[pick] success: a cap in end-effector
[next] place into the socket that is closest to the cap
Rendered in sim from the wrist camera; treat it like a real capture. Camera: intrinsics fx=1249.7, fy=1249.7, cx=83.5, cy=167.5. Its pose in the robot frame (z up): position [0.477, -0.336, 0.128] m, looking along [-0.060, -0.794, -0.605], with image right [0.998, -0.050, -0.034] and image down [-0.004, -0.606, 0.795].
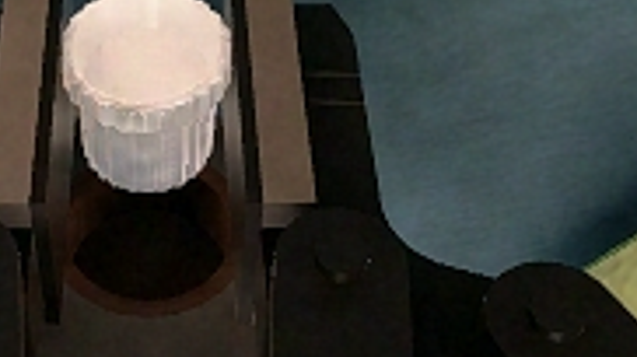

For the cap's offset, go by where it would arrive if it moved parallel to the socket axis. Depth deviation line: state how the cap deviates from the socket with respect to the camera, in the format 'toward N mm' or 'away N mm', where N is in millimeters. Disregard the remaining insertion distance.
away 5 mm

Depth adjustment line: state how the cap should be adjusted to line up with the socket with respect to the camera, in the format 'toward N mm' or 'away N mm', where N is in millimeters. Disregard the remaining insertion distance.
toward 5 mm

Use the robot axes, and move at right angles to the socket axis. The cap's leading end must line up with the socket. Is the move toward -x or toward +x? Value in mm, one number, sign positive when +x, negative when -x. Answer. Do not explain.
0

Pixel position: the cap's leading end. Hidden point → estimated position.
(147, 143)

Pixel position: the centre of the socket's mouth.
(148, 229)

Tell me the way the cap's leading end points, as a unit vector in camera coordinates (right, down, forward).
[0.05, 0.61, 0.79]

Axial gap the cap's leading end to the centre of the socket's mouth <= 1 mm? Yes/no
No

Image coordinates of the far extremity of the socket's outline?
(147, 163)

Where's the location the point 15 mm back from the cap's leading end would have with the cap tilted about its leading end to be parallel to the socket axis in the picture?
(146, 60)

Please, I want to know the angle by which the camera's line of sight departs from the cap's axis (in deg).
38°

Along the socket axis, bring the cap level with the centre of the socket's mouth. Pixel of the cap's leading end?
(148, 198)

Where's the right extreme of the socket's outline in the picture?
(231, 228)

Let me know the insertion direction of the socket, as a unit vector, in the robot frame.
[0.00, -1.00, 0.00]

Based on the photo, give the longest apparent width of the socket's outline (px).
167 px

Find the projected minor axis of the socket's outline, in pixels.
137 px

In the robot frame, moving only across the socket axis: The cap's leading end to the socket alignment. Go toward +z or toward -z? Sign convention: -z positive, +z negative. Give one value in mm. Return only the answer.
-5

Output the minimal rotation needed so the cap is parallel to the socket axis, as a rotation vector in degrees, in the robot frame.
[0, 0, 0]

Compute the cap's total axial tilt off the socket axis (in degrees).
0°
